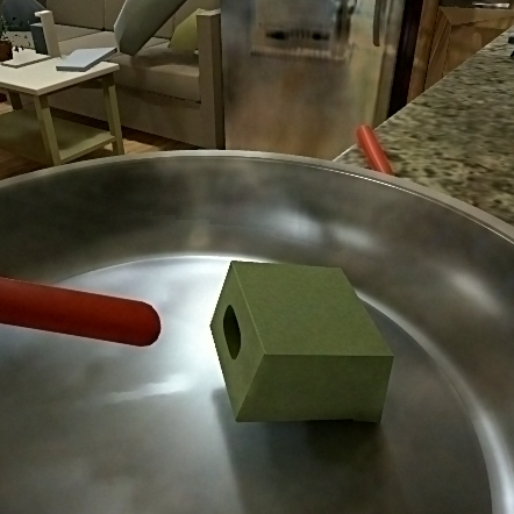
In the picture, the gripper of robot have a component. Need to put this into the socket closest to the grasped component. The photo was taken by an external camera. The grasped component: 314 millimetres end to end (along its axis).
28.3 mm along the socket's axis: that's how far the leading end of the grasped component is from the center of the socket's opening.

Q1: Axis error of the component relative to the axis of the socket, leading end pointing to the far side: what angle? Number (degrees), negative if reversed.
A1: +7
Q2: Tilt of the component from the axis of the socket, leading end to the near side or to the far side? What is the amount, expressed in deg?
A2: Far side, 7°
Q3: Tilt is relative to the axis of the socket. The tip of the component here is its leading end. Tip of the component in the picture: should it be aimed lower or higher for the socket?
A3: higher
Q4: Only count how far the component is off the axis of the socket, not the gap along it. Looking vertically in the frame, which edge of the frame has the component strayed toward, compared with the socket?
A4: The top edge
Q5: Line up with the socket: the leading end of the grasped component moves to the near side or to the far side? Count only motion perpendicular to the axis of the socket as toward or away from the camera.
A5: Far side
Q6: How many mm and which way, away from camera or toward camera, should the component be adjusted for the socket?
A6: 6.8 mm away from the camera.
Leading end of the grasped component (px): [158, 326]
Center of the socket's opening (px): [231, 331]
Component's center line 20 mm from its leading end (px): [98, 316]
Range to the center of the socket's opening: 19.1 cm
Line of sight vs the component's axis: 72°
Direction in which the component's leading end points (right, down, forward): [0.89, 0.20, 0.40]
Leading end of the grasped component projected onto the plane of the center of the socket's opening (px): [238, 328]
